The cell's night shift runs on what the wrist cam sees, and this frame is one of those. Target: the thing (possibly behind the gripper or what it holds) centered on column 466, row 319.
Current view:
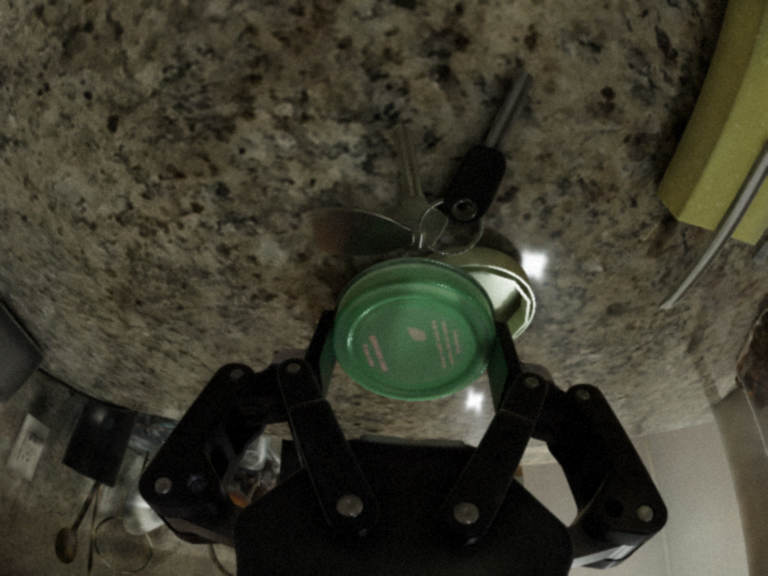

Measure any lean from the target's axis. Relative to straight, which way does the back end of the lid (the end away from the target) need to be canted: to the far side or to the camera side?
Far side
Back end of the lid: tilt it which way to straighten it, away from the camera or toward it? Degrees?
Away from the camera, 12°
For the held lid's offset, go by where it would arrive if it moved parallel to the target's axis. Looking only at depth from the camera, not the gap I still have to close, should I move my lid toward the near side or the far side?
Toward the far side.
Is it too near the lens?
Yes
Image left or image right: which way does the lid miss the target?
Image left
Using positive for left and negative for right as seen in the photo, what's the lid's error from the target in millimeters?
+24.2 mm
